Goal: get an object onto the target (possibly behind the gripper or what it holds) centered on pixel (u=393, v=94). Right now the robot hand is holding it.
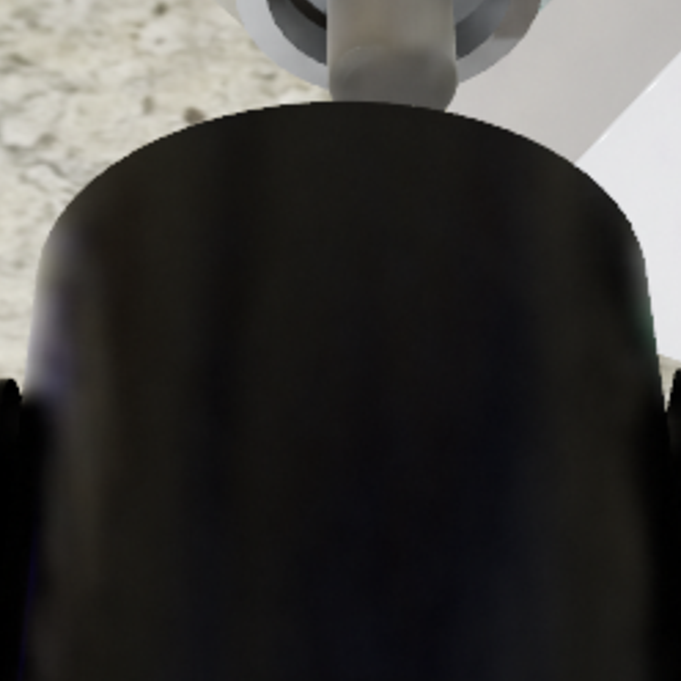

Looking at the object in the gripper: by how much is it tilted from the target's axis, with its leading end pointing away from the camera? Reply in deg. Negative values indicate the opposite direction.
-1
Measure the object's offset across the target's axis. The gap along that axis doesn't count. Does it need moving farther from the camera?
No.
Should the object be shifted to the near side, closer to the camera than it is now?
Yes
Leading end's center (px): (341, 305)
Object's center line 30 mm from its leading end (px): (343, 629)
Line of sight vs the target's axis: 46°
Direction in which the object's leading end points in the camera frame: [0.00, -0.79, 0.61]
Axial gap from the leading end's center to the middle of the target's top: 23.0 mm
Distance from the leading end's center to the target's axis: 5.3 mm
